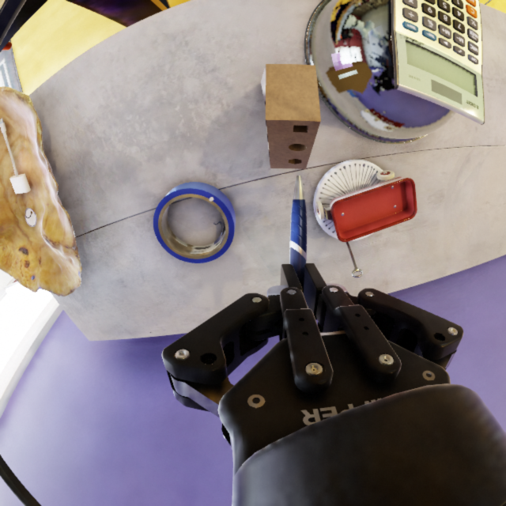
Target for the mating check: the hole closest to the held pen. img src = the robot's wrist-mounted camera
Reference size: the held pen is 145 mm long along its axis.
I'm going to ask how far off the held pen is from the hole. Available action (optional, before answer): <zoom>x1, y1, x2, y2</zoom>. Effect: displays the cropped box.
<zoom>250, 130, 390, 270</zoom>
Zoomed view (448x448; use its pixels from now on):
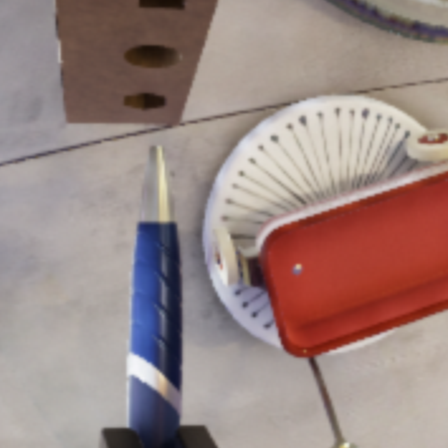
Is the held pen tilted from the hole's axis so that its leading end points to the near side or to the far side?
Near side
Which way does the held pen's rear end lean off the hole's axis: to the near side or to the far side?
Far side
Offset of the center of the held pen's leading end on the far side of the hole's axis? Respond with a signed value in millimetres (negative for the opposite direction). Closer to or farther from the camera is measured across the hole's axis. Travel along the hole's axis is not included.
-5
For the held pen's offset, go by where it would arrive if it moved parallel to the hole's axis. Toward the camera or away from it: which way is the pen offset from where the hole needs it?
Toward
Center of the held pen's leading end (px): (156,146)
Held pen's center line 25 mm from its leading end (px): (157,268)
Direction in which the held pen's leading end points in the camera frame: [-0.01, -0.98, -0.20]
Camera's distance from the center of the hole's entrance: 18.0 cm
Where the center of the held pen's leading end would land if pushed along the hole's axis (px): (155,46)
